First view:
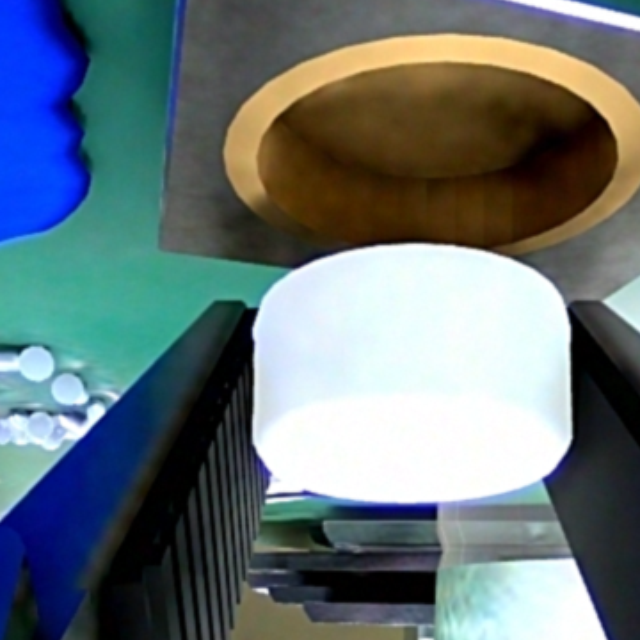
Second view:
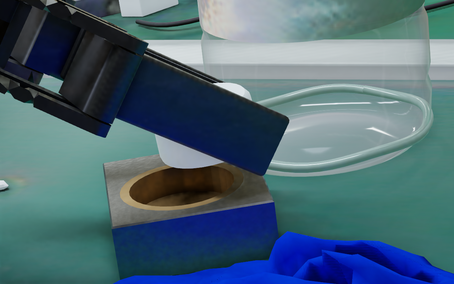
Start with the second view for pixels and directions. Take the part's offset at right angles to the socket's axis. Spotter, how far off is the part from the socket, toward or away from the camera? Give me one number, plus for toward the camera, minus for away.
-2.2 mm
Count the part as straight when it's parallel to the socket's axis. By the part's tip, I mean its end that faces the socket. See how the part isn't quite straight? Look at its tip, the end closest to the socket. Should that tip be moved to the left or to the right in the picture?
Left
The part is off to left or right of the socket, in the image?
Right
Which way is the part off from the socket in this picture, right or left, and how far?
Right, 12.0 mm
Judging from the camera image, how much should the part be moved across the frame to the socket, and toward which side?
12.0 mm toward the left
